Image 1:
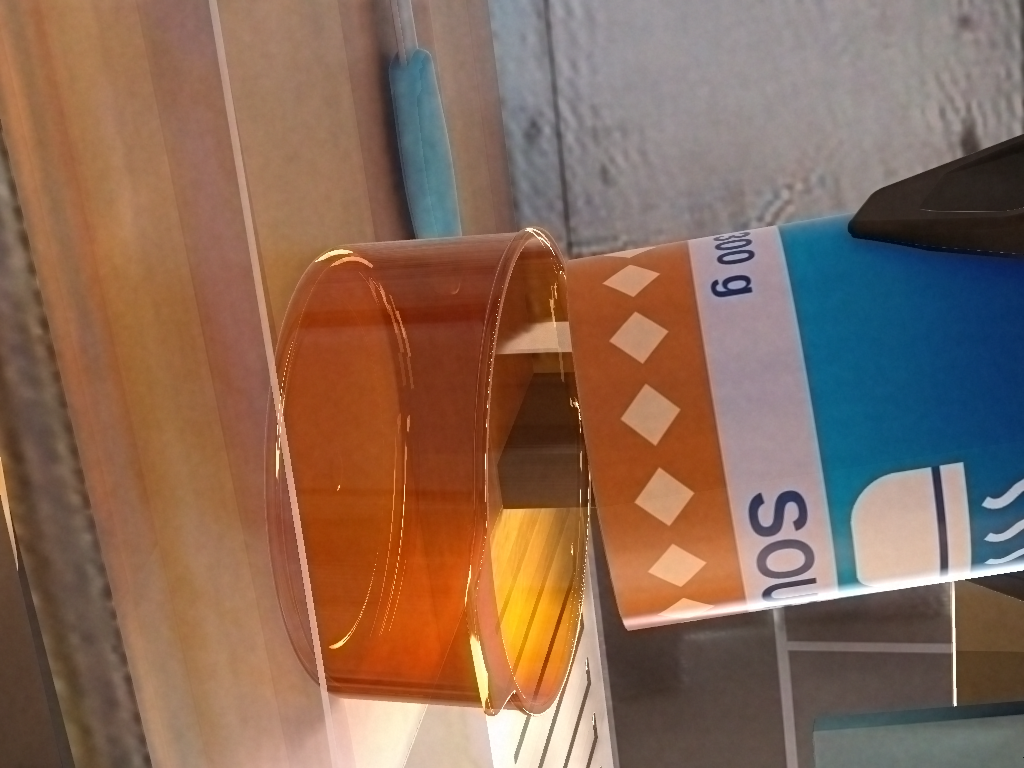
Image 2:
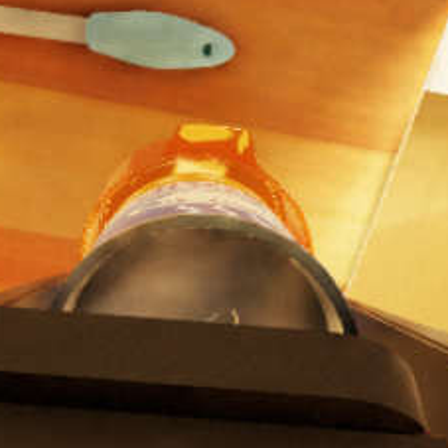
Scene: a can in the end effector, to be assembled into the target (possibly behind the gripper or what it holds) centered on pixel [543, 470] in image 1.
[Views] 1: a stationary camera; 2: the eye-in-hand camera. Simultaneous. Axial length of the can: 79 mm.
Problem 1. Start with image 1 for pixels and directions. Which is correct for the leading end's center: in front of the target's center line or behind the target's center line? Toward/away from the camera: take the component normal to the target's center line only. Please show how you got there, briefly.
Image 1: leading end at (597, 445), target at (543, 470)
Image 2: leading end at (193, 267), target at (195, 269)
Let g be the gap along the axis, d the offset away from image 1's camera, and s the offset downward in image 1
s ≈ -4.4 mm
In image 1 it looks 9.4 mm out along the axis: 0.98 g + 0.22 d = 9.4
In image 2 it looks -0.6 mm across the axis (right is positive): 0.73 d + 0.68 s = -0.6
Solving: g = 8.9 mm, d = 3.3 mm
=> Behind
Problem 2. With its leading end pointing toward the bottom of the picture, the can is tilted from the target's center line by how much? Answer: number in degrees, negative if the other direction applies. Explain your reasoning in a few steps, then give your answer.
Leading end at (597, 445)
50 mm back along its center line: (884, 399)
If it were straight, that would be at (887, 444)
The difference has a component of 45.7 px toward the top of the picture
At about 5.86 px/mm, that's 45.7 / 5.86 = 7.8 mm
Its back end leans asin(7.8 / 50) = 9° that way, so its leading end points toward the bottom of the picture
=> +9
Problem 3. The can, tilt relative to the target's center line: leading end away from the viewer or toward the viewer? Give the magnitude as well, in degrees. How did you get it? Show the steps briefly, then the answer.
If it were straight, the can would be seen about 79° from end-on
It's seen about 87° from end-on
Its back end leans 87 - 79 = 8° away from the viewer, so its leading end points toward the viewer
=> Toward, 8 degrees
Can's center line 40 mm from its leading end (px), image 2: (195, 308)
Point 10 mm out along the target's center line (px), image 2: (196, 283)
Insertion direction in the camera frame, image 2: [0.01, -0.45, 0.89]
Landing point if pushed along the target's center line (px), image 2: (192, 256)
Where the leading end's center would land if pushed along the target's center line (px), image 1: (547, 445)
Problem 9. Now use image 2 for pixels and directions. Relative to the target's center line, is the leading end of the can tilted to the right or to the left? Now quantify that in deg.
Right, 1 degree
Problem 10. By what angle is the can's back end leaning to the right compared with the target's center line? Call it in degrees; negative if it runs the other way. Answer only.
-1
